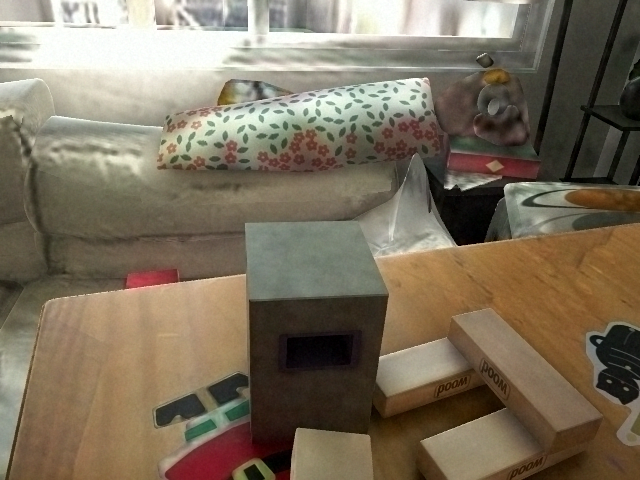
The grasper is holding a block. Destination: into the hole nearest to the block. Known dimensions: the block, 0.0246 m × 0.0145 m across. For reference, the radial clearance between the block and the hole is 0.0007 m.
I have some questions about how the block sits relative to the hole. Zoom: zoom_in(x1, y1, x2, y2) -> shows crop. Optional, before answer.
zoom_in(200, 260, 420, 480)
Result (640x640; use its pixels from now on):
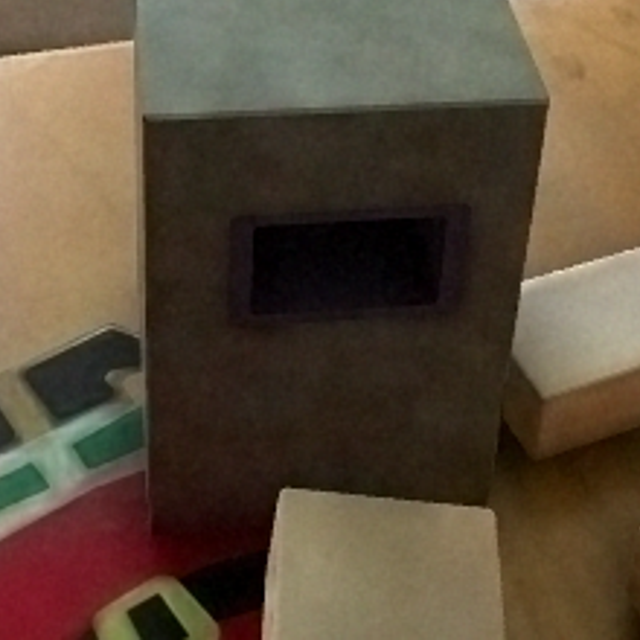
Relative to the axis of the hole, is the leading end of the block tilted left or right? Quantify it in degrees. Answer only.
9 degrees right
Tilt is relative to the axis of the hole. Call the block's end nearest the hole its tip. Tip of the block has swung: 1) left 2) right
2
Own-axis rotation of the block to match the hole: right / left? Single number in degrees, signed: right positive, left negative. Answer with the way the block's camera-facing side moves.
-5
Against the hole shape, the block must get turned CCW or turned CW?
CCW
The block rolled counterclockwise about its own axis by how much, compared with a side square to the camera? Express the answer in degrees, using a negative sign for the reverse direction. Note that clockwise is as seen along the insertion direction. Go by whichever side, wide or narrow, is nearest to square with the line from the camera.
-9
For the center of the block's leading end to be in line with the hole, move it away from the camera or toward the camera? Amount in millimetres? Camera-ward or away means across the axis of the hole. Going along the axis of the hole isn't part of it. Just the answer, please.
5.1 mm toward
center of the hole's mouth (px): (348, 266)
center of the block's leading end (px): (379, 536)
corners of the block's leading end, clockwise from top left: (280, 483), (496, 505), (473, 586), (266, 565)
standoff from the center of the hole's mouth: 38.8 mm
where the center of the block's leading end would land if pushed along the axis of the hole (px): (333, 298)
